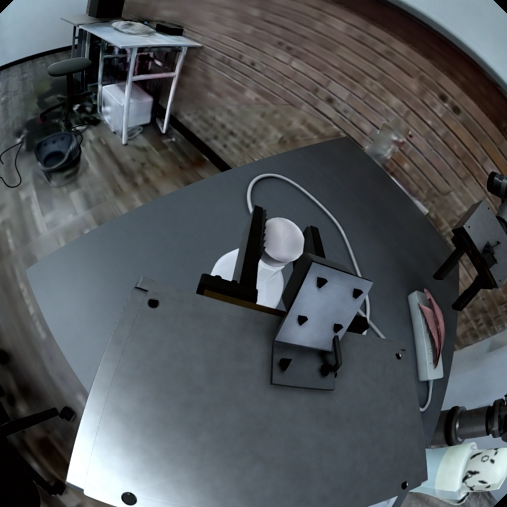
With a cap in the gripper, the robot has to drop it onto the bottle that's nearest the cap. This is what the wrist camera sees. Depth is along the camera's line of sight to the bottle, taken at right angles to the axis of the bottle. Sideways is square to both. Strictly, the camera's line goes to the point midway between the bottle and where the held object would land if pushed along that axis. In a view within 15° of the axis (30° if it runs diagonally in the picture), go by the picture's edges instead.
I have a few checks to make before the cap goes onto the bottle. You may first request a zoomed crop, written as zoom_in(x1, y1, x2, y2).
zoom_in(230, 200, 330, 300)
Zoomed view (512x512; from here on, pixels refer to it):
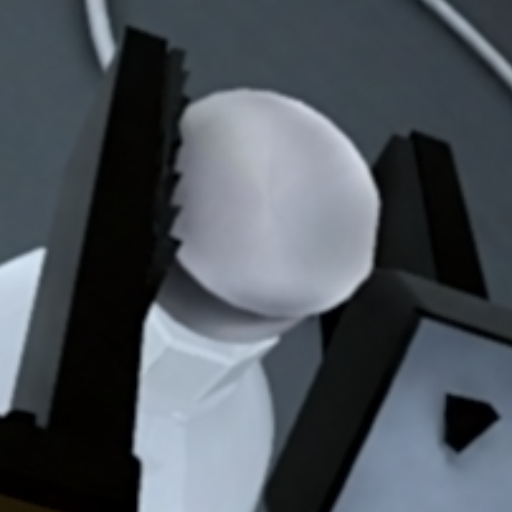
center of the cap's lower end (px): (228, 244)
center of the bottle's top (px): (208, 287)
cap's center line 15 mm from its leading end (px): (266, 203)
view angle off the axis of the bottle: 40°
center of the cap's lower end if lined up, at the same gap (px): (221, 271)
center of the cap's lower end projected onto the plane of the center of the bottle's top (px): (214, 260)
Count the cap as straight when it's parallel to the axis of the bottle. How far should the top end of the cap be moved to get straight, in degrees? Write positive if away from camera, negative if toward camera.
+11°
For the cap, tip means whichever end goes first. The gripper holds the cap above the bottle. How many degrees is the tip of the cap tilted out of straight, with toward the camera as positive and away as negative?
-11°
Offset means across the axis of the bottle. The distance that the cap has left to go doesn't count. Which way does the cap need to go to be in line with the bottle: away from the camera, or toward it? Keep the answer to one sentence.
It needs to go toward the camera.
